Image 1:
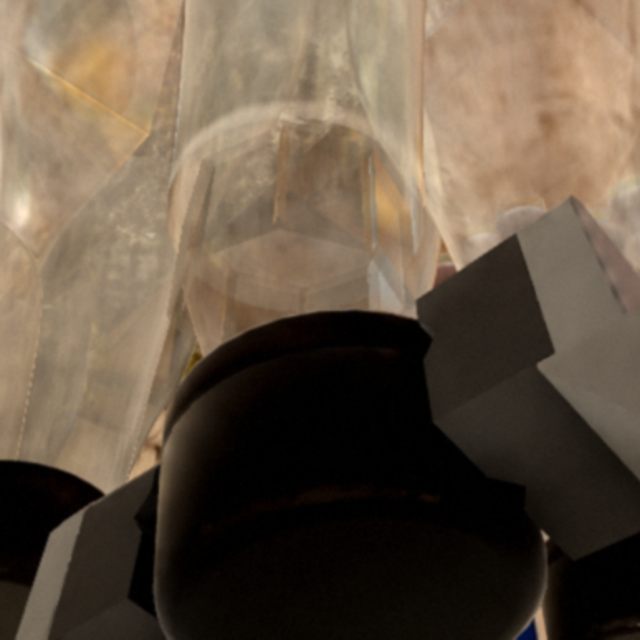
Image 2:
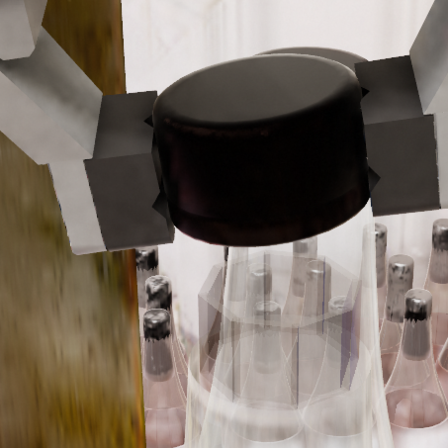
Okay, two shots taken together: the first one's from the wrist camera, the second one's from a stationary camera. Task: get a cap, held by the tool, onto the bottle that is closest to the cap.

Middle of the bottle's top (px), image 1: (290, 311)
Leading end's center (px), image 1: (332, 431)
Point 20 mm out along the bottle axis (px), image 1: (281, 493)
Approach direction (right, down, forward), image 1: [0.04, -0.68, 0.73]
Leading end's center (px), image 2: (270, 199)
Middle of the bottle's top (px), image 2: (280, 286)
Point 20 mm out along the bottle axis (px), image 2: (281, 162)
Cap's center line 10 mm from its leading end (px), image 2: (261, 137)
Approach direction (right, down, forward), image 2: [0.01, 0.89, 0.46]
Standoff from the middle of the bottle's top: 12.0 mm
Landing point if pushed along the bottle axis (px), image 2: (270, 272)
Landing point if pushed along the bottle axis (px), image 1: (332, 329)

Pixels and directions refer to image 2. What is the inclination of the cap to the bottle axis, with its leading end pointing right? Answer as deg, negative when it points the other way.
7

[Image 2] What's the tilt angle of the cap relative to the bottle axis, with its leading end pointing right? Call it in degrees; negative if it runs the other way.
7

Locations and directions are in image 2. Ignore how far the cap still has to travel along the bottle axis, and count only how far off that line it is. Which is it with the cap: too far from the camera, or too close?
Too far from the camera, 4.5 mm.

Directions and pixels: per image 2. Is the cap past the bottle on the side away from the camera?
Yes
